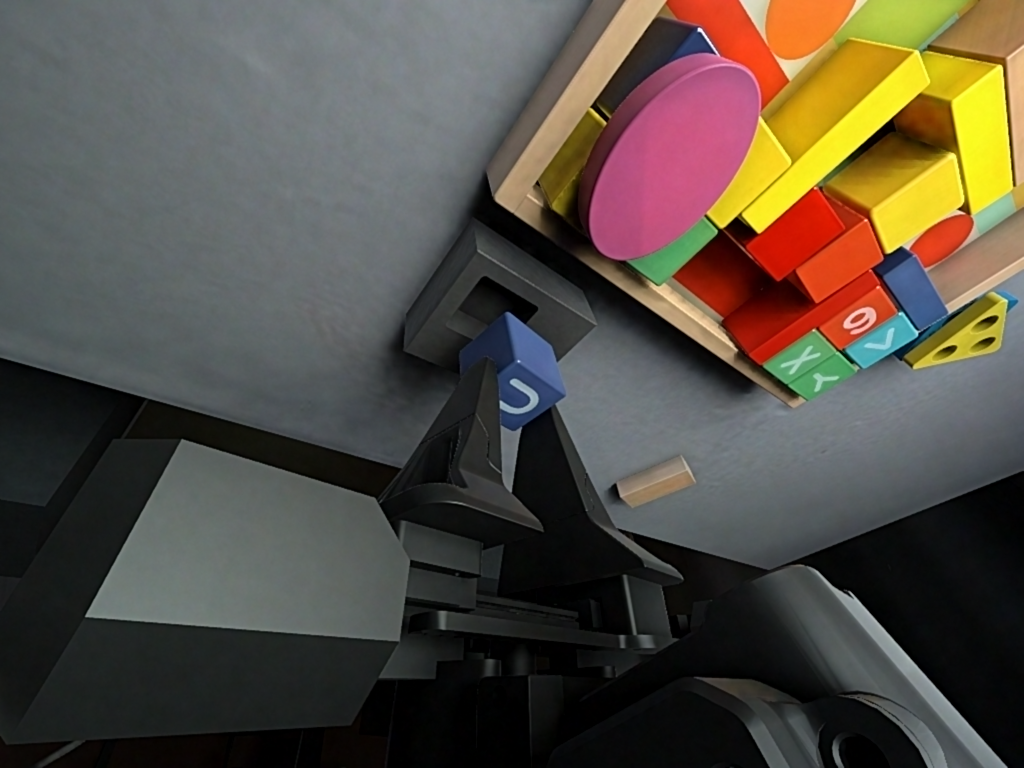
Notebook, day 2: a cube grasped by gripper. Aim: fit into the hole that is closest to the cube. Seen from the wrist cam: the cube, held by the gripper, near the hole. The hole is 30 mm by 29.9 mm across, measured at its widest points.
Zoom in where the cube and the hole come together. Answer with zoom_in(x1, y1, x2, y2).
zoom_in(420, 270, 620, 470)
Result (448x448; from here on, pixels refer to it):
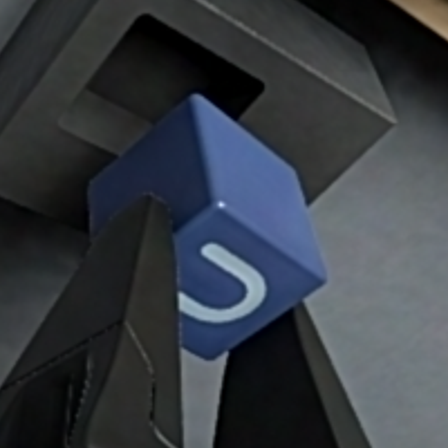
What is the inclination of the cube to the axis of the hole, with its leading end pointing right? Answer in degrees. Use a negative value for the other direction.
0
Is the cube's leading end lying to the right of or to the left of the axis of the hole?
Right
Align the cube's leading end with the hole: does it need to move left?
Yes
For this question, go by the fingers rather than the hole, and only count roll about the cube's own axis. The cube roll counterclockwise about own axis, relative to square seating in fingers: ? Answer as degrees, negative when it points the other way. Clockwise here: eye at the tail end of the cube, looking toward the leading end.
-1
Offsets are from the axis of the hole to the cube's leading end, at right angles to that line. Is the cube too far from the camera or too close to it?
Too far from the camera, by 8.0 mm.
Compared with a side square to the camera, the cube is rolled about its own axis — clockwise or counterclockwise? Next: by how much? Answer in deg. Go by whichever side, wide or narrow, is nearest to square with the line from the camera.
Counterclockwise, 35°
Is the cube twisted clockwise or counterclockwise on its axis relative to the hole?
Clockwise
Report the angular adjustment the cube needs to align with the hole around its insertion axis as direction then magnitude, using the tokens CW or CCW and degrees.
CCW 9
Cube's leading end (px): (192, 177)
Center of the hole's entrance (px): (161, 105)
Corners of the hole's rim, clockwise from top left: (142, 10), (269, 85), (178, 184), (54, 124)
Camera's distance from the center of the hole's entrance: 18.0 cm
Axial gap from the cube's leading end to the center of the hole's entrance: 13.2 mm
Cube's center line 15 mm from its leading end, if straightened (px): (202, 232)
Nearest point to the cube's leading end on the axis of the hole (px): (168, 148)
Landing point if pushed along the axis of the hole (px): (184, 133)
